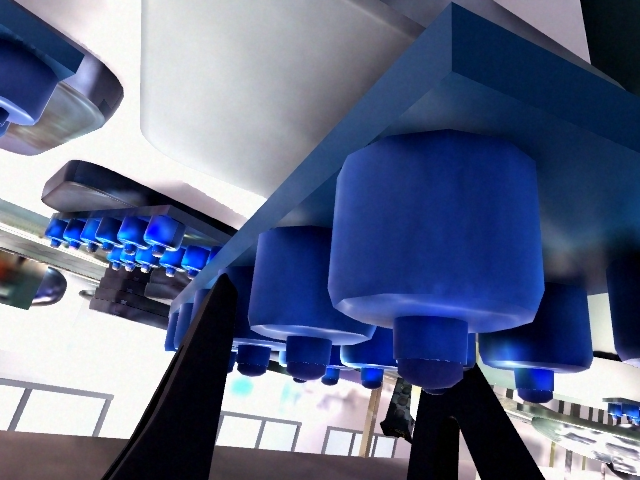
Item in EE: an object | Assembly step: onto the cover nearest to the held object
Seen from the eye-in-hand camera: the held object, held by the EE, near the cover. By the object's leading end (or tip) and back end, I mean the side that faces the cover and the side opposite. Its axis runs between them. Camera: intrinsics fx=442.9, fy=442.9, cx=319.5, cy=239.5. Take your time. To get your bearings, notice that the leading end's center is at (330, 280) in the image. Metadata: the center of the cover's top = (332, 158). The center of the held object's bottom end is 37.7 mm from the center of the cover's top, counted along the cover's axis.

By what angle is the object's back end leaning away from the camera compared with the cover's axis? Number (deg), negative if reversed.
-2
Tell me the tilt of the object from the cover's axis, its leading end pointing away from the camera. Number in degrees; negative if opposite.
2
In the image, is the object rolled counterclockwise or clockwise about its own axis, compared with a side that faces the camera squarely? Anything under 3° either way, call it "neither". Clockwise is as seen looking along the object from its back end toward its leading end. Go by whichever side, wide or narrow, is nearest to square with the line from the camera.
Clockwise
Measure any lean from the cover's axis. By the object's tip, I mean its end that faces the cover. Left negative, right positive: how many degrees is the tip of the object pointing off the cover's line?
-10°
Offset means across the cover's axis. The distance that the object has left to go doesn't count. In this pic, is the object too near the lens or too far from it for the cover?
Too near
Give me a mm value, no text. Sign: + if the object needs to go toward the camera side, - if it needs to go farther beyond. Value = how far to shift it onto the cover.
-6.9
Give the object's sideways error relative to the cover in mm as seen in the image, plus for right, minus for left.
+8.7 mm
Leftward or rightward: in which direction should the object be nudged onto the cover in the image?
Leftward
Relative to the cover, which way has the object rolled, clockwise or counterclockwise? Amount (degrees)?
1° clockwise
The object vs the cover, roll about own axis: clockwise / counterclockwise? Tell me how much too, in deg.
1° clockwise
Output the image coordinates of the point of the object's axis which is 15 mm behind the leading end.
(325, 338)
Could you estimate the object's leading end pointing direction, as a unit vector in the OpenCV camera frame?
[0.09, -0.95, 0.31]
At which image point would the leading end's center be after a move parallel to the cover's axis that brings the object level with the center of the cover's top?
(363, 155)
